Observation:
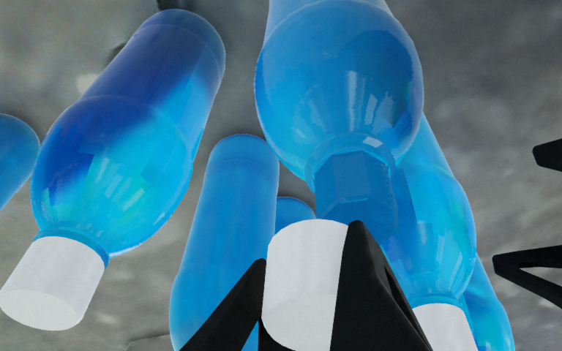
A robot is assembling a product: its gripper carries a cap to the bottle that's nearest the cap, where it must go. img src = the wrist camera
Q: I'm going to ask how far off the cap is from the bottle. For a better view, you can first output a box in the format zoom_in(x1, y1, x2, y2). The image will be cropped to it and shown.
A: zoom_in(230, 71, 510, 351)
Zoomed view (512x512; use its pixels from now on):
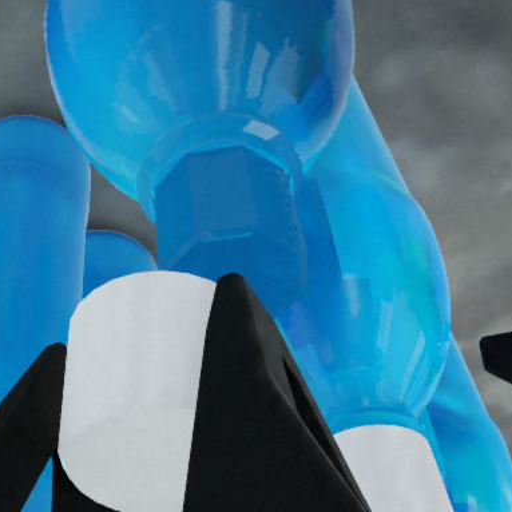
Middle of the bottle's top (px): (234, 280)
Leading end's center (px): (159, 336)
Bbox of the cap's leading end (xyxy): [68, 270, 251, 392]
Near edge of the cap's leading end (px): (149, 271)
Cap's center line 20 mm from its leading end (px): (163, 442)
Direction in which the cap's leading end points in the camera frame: [0.04, -0.62, 0.79]
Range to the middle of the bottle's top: 12.1 cm
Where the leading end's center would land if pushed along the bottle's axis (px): (158, 316)
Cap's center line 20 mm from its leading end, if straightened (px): (165, 444)
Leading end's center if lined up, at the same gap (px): (237, 300)
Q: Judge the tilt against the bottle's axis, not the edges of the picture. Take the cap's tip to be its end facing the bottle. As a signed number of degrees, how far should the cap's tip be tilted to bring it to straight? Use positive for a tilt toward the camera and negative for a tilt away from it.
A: +2°
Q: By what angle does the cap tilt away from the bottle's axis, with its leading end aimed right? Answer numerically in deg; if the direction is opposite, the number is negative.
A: 1
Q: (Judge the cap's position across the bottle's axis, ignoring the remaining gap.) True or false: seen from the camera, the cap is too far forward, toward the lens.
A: False
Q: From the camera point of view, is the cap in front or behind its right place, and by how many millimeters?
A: Behind, 7.3 mm
